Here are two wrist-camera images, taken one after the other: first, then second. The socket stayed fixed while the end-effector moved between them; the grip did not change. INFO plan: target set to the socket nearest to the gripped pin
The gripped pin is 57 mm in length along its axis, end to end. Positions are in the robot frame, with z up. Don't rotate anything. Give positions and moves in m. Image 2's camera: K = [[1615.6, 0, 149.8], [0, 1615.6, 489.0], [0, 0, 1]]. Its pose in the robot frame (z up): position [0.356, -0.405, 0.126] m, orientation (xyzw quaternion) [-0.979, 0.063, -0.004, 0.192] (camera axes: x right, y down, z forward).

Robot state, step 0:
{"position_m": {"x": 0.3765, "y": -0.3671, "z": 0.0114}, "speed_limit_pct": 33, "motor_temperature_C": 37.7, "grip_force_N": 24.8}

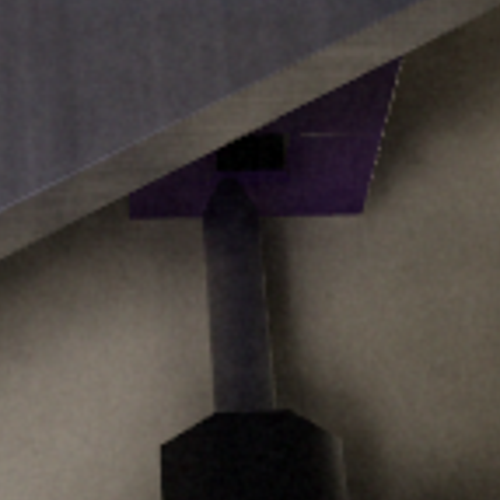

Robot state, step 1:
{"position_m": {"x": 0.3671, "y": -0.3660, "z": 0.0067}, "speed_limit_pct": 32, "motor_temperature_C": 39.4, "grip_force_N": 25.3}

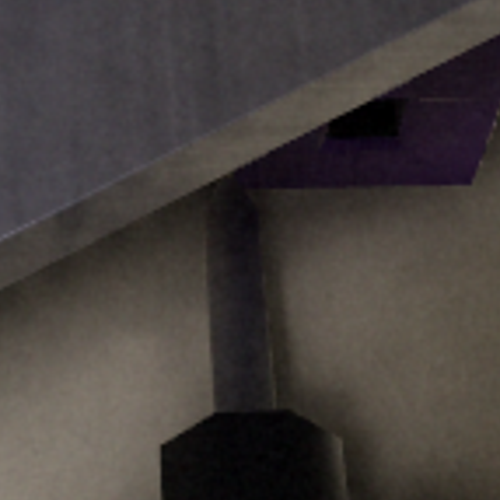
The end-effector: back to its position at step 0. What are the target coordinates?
{"x": 0.3765, "y": -0.3671, "z": 0.0114}
